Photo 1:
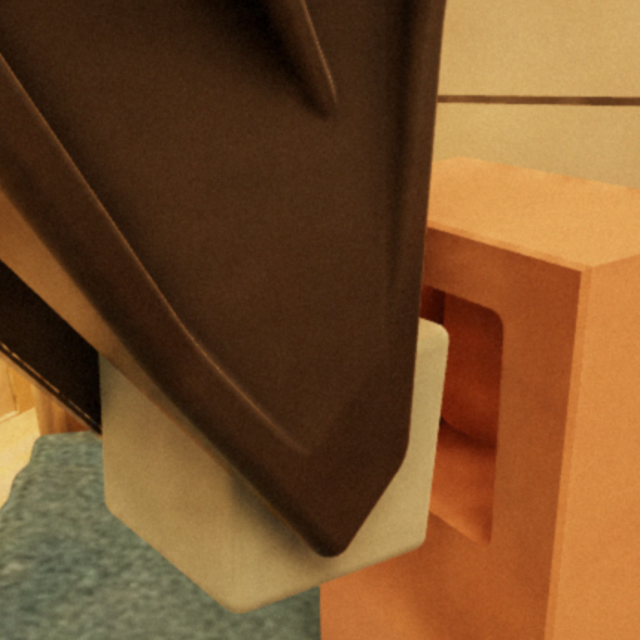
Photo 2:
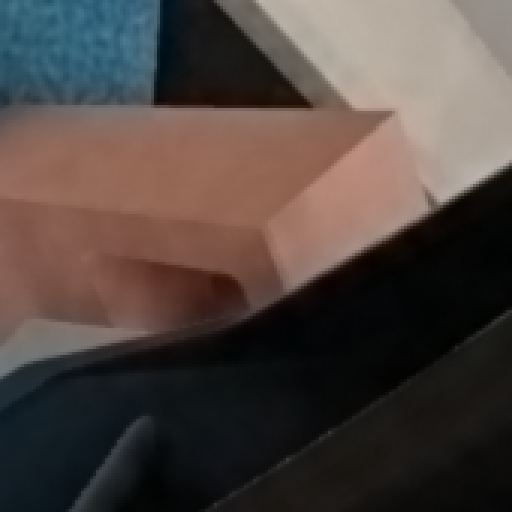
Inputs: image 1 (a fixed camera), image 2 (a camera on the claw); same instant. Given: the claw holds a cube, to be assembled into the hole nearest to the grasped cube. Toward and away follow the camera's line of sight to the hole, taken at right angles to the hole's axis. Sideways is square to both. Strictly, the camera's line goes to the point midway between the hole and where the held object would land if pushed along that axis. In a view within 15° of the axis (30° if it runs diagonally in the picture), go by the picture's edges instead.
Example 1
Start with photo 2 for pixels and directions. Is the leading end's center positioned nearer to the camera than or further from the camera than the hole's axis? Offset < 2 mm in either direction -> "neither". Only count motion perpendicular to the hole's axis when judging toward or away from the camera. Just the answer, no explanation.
neither
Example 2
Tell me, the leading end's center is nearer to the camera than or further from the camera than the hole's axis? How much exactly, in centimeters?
nearer, 0.1 cm
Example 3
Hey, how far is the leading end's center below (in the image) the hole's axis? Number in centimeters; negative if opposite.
0.0
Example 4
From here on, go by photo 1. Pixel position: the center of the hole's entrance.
(409, 392)
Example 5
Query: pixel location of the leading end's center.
(354, 402)
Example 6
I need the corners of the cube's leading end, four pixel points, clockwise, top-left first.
(285, 270), (461, 325), (431, 550), (275, 458)
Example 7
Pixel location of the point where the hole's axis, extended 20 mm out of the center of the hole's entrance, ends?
(241, 440)
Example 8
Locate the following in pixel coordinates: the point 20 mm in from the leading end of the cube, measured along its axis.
(193, 443)
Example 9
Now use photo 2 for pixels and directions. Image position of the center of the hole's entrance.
(196, 365)
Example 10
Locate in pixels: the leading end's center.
(157, 405)
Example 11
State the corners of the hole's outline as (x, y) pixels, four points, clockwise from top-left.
(77, 248), (237, 274), (321, 485), (163, 438)
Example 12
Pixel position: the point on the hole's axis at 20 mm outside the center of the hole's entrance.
(60, 480)
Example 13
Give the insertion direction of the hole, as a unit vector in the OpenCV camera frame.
[0.71, -0.45, 0.54]
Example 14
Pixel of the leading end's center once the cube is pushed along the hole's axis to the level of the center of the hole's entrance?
(201, 367)
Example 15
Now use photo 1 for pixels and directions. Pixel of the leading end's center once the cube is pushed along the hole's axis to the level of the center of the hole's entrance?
(409, 386)
